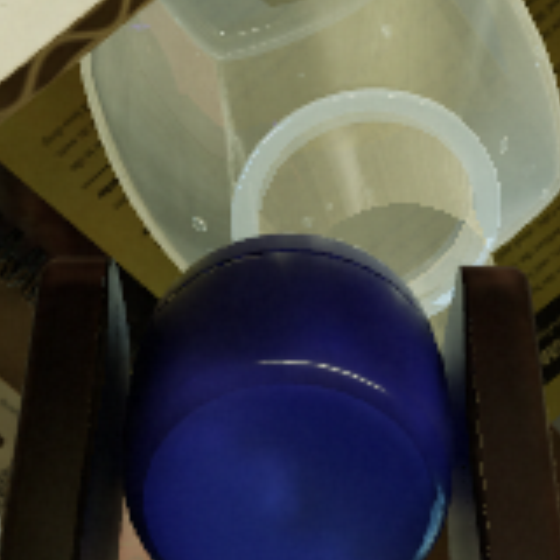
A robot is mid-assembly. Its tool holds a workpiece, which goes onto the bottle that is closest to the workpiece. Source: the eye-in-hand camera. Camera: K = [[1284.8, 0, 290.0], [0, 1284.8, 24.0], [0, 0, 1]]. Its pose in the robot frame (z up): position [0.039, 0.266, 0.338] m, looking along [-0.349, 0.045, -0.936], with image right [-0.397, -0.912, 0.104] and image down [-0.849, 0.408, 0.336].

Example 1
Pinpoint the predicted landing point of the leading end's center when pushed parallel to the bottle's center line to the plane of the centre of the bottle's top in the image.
[283, 324]
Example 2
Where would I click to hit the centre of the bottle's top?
[394, 299]
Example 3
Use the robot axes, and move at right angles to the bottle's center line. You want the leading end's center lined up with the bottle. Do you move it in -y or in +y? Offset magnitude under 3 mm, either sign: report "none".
-y
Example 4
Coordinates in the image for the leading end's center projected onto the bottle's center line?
[404, 329]
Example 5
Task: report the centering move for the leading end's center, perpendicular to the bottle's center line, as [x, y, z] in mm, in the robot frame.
[-2.6, -12.0, 0.0]
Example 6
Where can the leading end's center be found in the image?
[289, 356]
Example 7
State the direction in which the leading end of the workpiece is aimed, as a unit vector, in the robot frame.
[-0.04, -0.10, -0.99]
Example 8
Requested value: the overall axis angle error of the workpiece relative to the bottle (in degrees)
6°
